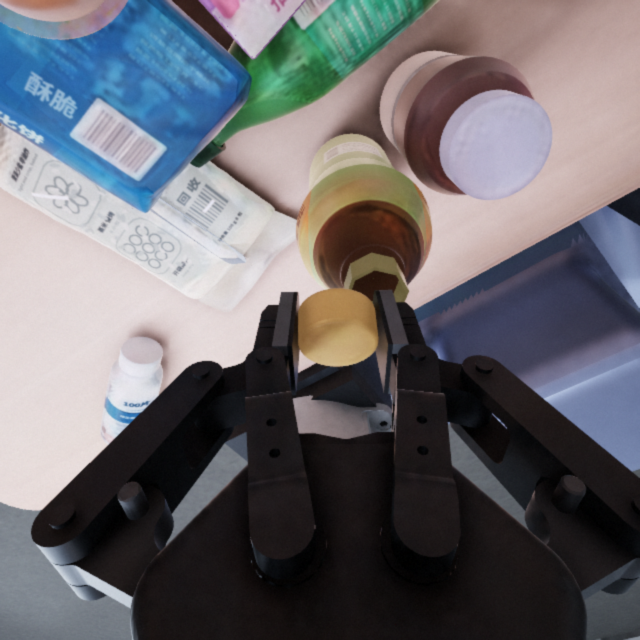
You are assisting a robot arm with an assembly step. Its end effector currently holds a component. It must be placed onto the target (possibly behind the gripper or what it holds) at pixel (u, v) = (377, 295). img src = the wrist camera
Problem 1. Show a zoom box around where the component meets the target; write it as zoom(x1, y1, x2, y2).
zoom(230, 220, 440, 430)
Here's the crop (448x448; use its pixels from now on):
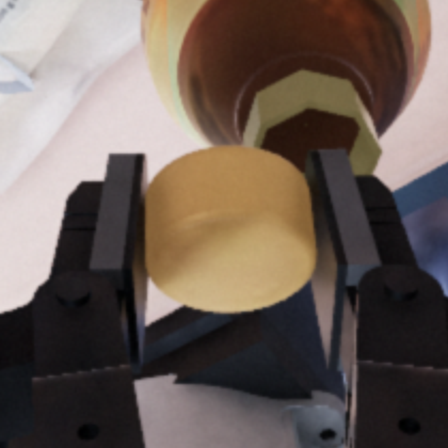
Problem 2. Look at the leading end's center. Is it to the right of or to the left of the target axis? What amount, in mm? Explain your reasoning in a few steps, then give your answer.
Leading end at [226, 198], target at [313, 160]
Gap along the axis ≈ 5.1 mm
Pushed straight on, it lands at [226, 183]
Its miss has a component of 89.7 px left
Scale that way ≈ 5.26 px/mm
Offset = 89.7 / 5.26 = 17.1 mm
Answer: left, 17.1 mm
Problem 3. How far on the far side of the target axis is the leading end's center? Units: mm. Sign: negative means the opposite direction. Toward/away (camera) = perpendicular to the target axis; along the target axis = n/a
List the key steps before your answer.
Leading end at [226, 198], target at [313, 160]
Gap along the axis ≈ 5.1 mm
Pushed straight on, it lands at [226, 183]
Its miss has a component of 11.8 px to the far side
Scale that way ≈ 4.43 px/mm
Offset = 11.8 / 4.43 = 2.7 mm
Answer: 2.7
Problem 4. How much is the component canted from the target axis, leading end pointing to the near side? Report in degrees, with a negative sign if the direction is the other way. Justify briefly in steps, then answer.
If it were straight, the component would be seen about 34° from end-on
It's seen about 50° from end-on
Its tail end leans 50 - 34 = 16° to the far side, so its leading end points to the near side
Answer: 16
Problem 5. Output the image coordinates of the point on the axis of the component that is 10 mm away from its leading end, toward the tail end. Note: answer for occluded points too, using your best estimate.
[229, 240]
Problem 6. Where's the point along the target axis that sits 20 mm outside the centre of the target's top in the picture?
[326, 221]
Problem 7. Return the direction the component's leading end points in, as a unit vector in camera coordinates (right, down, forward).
[-0.02, -0.78, 0.63]
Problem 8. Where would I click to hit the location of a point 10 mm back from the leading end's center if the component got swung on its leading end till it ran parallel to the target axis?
[228, 229]
